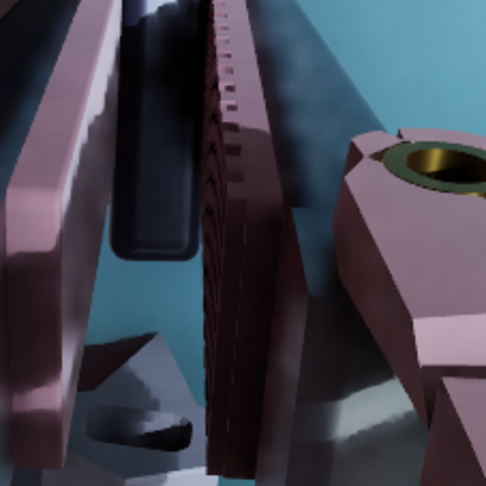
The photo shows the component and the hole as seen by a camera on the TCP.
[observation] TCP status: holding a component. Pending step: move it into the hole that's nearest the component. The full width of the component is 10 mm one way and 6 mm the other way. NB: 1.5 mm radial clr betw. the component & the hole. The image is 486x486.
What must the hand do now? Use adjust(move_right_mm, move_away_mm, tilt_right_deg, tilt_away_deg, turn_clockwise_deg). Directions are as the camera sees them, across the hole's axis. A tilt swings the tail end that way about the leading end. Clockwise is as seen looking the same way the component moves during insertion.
adjust(0.4, 0.4, 4, -10, 14)

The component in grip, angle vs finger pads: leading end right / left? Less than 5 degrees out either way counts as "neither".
neither

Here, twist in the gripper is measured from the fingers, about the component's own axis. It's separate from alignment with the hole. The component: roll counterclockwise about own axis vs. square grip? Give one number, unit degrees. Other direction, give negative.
10

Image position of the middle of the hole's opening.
[138, 427]

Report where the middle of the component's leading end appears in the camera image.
[153, 259]

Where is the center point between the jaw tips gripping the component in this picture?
[162, 71]

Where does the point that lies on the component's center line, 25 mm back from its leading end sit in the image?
[164, 28]

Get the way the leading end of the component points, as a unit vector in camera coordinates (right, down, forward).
[-0.05, 0.98, 0.20]

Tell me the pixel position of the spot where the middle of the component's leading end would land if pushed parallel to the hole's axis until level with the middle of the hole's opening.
[134, 429]

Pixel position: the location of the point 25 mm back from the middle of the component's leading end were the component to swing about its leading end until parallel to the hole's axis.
[178, 31]
